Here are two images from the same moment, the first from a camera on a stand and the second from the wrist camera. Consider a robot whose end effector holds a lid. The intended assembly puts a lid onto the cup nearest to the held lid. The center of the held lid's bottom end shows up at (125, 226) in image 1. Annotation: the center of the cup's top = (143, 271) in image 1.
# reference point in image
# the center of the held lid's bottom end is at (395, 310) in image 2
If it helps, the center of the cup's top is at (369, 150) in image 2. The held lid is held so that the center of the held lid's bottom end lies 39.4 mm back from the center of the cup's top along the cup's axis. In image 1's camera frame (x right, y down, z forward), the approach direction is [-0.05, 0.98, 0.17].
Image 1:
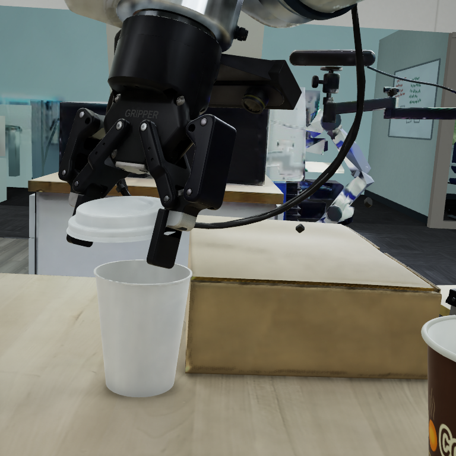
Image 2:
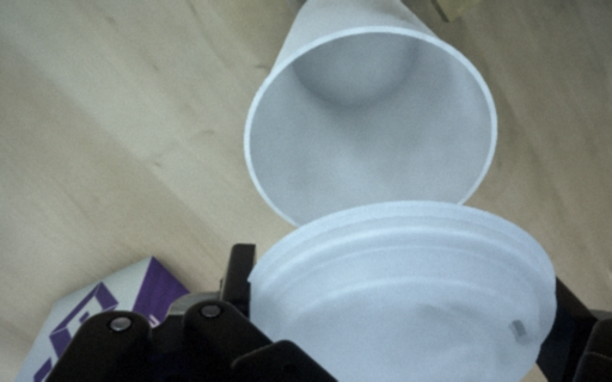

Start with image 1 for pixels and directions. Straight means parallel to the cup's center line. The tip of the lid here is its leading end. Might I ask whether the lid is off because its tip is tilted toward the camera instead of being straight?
No
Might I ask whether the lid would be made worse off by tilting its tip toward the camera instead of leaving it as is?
No
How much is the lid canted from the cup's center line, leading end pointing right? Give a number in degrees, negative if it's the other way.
5
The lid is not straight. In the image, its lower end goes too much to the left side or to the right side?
right
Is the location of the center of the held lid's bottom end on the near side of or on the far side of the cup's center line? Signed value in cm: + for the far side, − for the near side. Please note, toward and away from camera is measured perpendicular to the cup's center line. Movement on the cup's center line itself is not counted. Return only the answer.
-2.4
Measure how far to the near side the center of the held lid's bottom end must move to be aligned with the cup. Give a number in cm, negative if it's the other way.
-2.4
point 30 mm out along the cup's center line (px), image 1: (144, 233)
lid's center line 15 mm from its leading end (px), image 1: (124, 206)
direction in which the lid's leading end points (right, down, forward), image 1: [0.01, 0.96, 0.26]
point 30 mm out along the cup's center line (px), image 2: (379, 210)
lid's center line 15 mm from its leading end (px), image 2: (401, 360)
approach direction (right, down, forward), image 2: [0.01, -0.58, 0.81]
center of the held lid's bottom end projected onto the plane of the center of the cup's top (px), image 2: (380, 220)
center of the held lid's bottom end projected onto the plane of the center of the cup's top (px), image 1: (124, 278)
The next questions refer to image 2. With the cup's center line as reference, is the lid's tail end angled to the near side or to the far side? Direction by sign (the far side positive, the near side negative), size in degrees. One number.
6
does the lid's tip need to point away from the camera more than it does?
yes
